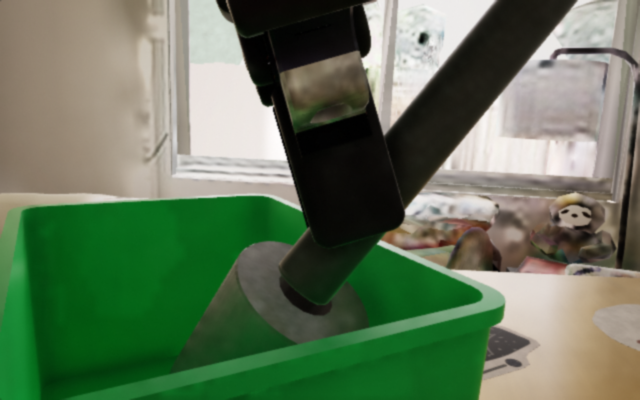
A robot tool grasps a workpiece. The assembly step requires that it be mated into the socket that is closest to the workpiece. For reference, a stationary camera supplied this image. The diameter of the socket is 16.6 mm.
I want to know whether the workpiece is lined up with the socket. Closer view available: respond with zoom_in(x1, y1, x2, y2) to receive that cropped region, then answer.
zoom_in(220, 110, 510, 400)
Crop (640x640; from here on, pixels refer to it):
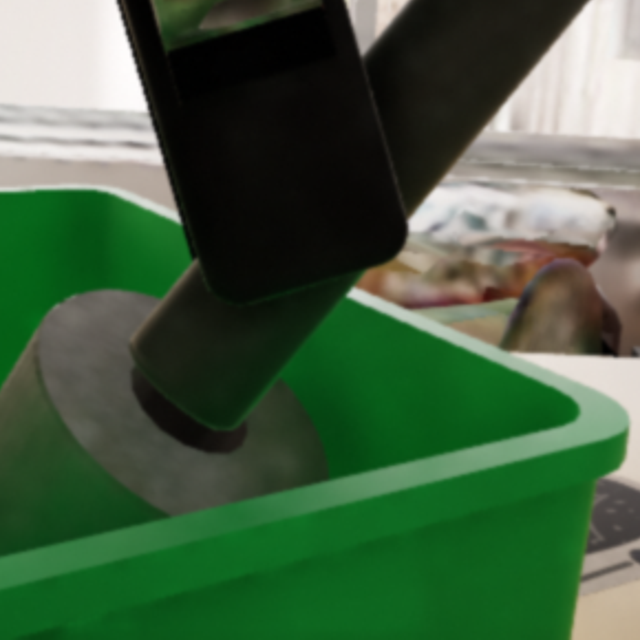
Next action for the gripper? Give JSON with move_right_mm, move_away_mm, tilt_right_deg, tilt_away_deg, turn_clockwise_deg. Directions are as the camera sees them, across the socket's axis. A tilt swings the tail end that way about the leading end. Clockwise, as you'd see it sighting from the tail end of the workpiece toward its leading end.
{"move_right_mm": 2.1, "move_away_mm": 10.1, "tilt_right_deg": -4, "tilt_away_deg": -22, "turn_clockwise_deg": 0}
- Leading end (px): [175, 391]
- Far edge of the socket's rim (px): [209, 373]
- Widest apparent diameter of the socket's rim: 133 px
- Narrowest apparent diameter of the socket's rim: 73 px
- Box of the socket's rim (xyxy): [130, 354, 247, 453]
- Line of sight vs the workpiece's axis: 79 degrees
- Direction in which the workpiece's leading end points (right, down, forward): [-0.63, 0.77, 0.02]
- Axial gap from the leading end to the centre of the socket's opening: 6.7 mm
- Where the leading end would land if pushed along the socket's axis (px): [148, 430]
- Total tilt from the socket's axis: 22 degrees
